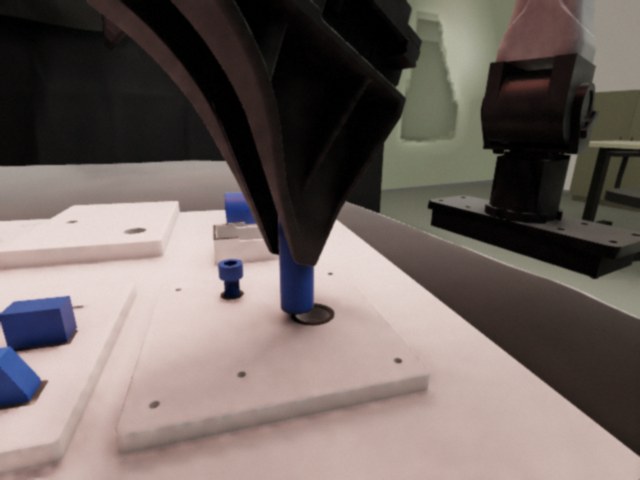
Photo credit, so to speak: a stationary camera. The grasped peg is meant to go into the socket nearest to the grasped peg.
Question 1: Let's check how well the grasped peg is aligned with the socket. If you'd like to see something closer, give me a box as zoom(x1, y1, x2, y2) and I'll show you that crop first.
zoom(240, 220, 360, 340)
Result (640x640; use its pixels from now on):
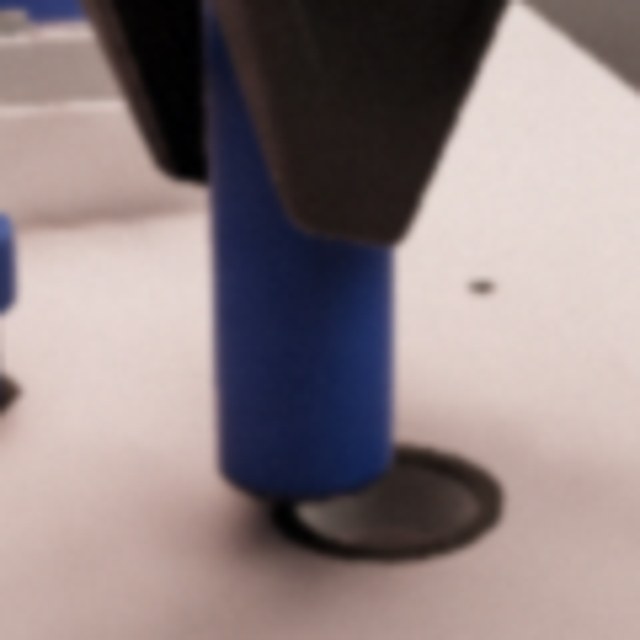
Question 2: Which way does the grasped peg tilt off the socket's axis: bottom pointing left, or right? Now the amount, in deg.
0 degrees
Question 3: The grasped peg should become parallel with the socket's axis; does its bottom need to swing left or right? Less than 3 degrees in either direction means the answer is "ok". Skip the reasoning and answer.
ok
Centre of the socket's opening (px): (387, 499)
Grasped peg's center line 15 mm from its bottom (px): (303, 312)
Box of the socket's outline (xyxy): [296, 455, 479, 547]
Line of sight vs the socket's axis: 60 degrees
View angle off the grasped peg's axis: 62 degrees
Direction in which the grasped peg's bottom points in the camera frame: [0.00, 0.96, 0.29]
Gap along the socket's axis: 4.9 mm
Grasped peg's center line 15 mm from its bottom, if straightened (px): (303, 313)
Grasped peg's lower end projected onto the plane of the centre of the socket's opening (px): (305, 511)
